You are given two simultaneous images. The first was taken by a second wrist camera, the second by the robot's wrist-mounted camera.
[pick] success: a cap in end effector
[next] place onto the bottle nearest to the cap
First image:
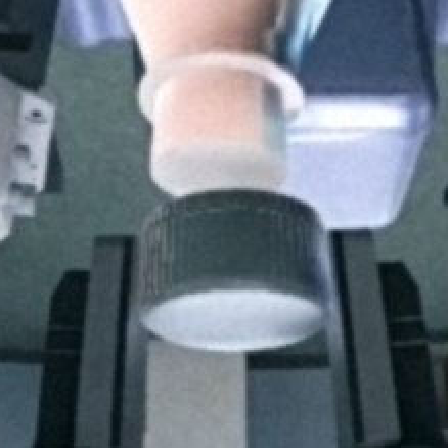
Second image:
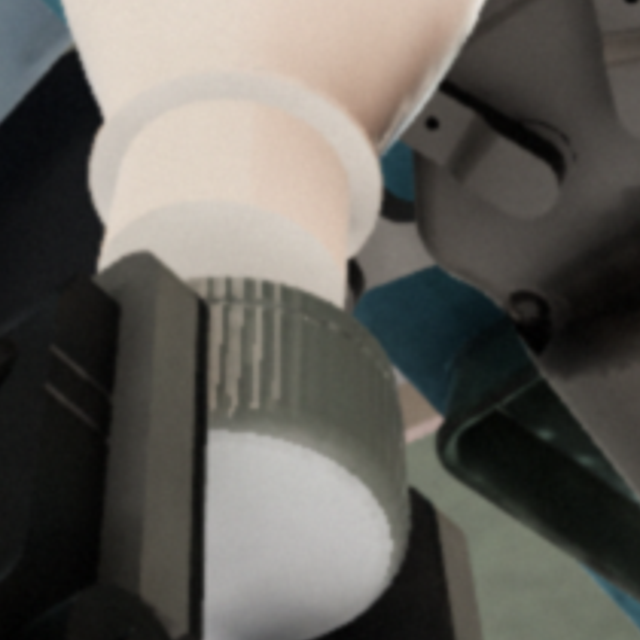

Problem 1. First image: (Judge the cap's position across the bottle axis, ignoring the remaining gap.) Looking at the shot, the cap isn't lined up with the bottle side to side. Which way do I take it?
Left

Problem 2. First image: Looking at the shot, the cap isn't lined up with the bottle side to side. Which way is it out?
Right

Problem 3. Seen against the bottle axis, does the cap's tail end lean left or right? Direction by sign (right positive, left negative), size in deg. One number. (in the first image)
0.9

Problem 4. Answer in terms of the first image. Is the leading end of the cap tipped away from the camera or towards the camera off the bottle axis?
away

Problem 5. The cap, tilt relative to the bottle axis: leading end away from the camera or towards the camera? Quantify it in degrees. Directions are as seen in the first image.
3.1° away

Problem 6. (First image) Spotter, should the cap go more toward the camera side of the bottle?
No

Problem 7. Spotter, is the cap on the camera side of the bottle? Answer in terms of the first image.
Yes

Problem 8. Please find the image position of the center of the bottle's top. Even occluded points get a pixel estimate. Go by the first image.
(219, 175)

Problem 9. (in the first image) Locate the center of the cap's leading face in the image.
(234, 232)

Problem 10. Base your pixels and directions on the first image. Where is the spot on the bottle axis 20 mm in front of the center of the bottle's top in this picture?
(218, 277)

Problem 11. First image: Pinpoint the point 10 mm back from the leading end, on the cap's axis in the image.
(235, 284)

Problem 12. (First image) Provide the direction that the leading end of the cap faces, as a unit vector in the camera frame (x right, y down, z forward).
[-0.05, -0.78, 0.62]

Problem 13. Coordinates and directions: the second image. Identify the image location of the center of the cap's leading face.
(230, 397)

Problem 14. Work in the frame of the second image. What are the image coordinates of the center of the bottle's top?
(220, 293)

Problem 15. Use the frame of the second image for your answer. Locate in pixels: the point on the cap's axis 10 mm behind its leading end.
(224, 481)

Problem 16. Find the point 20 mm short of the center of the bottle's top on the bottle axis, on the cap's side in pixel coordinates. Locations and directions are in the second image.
(196, 453)

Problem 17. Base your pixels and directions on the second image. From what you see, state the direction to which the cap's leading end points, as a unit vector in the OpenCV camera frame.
[0.01, -0.54, 0.84]

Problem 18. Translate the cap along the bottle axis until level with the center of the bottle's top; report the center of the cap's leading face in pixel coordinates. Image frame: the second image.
(242, 307)

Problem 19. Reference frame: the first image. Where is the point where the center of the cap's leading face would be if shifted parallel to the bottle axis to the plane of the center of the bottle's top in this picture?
(234, 173)

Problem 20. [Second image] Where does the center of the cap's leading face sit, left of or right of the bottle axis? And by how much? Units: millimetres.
2.4 mm right
